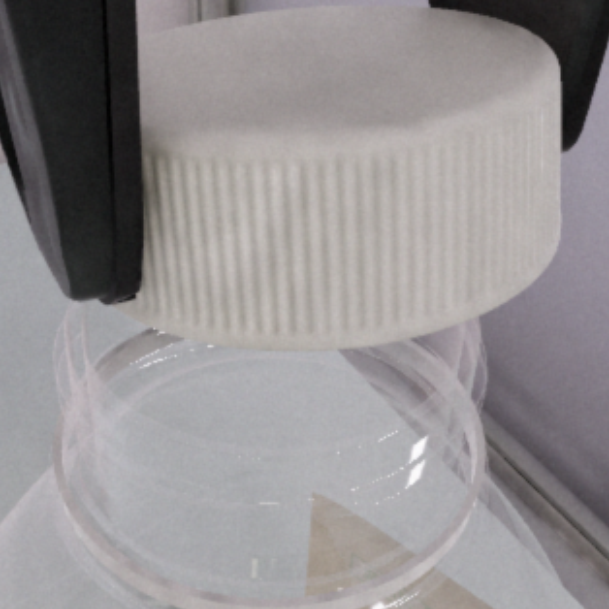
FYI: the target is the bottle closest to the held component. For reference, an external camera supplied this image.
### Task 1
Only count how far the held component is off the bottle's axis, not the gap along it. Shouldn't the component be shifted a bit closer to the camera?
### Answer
Yes

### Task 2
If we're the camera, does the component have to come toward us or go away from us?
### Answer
toward us

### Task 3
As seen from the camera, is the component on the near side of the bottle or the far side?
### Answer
far

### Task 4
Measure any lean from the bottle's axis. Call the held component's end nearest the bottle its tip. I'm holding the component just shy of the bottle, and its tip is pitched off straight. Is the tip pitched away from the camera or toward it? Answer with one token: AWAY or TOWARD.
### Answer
TOWARD

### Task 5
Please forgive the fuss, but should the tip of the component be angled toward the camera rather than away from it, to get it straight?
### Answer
No

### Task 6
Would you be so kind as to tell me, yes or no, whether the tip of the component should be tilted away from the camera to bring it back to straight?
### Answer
Yes

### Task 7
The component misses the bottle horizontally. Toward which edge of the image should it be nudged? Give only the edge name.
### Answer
left

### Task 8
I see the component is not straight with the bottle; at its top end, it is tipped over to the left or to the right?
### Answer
It is tipped to the left.

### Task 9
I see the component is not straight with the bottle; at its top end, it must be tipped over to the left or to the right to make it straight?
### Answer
It must be tipped to the right.
